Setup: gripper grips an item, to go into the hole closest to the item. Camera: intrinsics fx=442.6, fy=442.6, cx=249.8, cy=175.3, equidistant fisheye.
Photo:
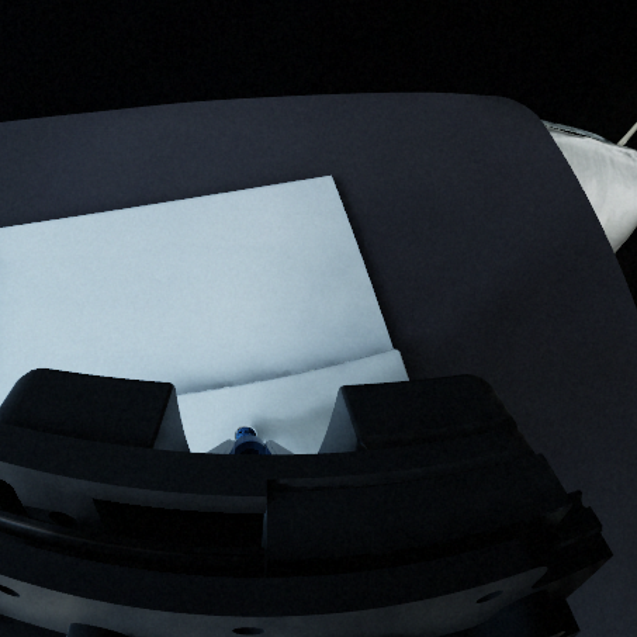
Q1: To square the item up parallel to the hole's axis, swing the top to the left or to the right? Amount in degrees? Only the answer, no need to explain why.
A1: Left, 4°
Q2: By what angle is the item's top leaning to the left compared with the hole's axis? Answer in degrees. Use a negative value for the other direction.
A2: -4
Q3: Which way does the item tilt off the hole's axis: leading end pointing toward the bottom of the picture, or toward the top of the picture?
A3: Up
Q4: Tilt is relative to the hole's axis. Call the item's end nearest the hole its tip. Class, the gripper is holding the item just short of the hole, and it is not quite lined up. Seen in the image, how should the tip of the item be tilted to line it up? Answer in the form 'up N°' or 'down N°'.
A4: down 21°
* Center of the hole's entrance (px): (245,435)
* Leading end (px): (246,435)
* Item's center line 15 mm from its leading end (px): (248,446)
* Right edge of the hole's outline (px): (256,435)
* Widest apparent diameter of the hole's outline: 22 px
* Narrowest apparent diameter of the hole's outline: 20 px
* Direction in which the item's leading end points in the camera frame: [-0.06, 0.29, 0.95]
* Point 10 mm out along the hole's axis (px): (245,434)
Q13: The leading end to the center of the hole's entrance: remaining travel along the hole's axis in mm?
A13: Unclear when looking along the axis: roughly 0 to 8 mm. A look from the side would settle it.
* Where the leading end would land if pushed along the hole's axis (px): (246,436)
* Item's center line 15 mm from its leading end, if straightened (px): (245,432)
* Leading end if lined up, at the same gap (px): (245,434)
